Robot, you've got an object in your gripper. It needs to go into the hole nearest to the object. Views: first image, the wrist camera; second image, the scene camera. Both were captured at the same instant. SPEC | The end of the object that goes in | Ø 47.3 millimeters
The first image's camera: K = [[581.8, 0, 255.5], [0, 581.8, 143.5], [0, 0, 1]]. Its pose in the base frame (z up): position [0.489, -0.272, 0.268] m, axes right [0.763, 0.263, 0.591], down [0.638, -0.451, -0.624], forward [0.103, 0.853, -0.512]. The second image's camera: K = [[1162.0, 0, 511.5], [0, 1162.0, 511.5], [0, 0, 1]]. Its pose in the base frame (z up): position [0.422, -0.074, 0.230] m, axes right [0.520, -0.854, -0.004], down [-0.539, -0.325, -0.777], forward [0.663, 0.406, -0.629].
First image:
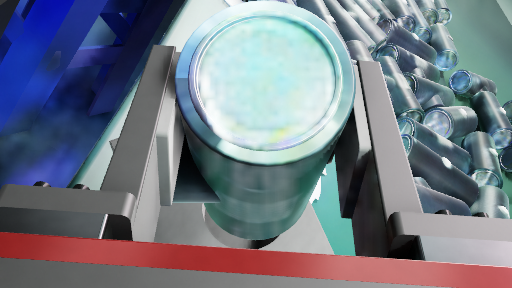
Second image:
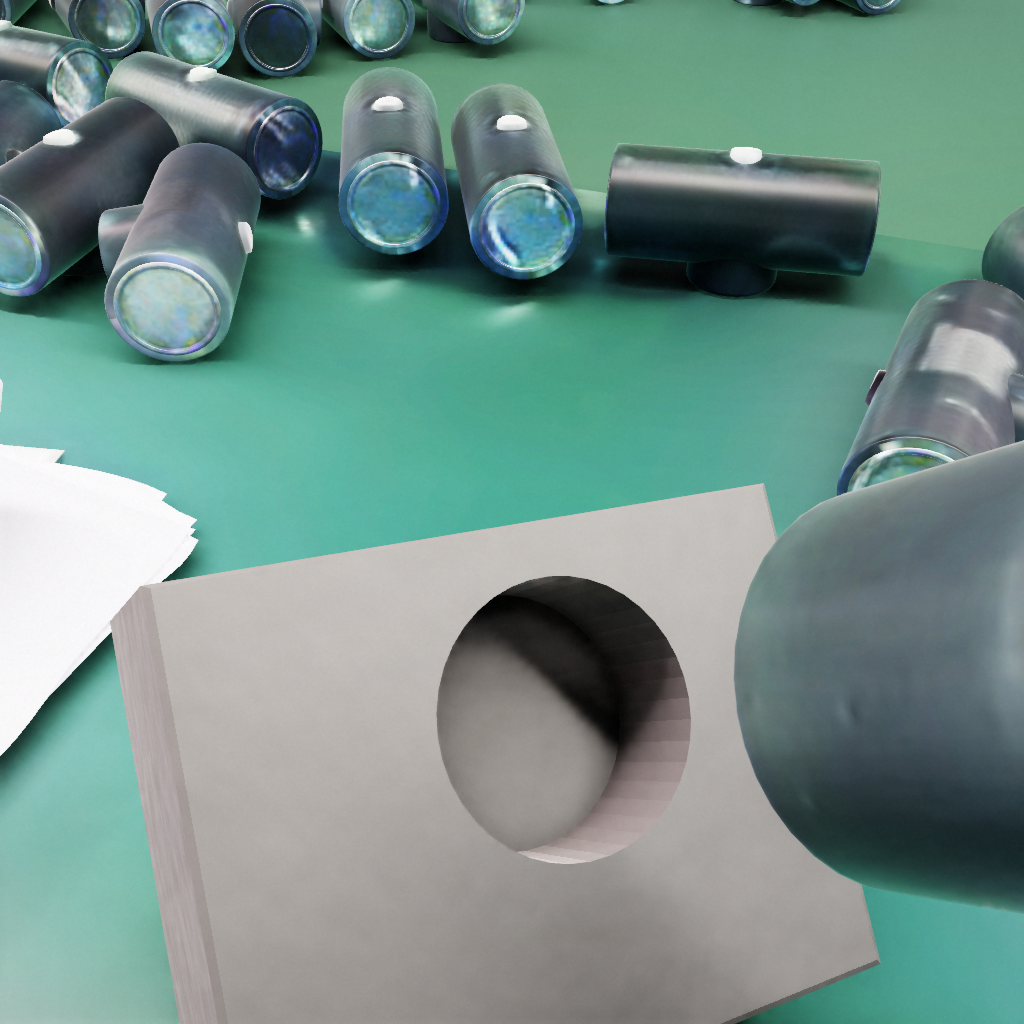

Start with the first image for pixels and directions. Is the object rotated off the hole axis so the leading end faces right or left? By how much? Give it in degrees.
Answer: 0.7° right

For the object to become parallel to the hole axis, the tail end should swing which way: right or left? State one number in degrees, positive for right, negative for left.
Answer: 0.7

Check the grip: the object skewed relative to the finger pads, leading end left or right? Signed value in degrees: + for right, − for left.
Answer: 1.3

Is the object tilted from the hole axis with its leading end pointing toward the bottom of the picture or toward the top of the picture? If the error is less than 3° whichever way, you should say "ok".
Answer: ok

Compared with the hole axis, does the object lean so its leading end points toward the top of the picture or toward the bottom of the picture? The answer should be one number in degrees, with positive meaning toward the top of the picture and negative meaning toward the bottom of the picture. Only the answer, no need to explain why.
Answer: 0.2

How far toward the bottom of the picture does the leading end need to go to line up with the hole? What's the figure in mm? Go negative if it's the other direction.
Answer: -8

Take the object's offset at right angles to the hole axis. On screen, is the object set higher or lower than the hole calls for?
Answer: lower
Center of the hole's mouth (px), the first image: (246, 206)
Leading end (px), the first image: (255, 186)
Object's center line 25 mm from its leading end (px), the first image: (256, 170)
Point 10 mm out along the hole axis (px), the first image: (246, 202)
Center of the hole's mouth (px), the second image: (569, 716)
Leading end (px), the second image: (891, 685)
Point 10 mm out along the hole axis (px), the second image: (597, 714)
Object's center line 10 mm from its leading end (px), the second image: (953, 681)
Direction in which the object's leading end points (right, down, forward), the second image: [-0.40, 0.18, 0.90]
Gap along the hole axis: 71 mm
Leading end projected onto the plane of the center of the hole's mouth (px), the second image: (610, 709)
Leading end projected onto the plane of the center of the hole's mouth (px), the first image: (250, 220)

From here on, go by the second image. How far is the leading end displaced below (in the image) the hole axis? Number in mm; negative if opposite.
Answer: -1
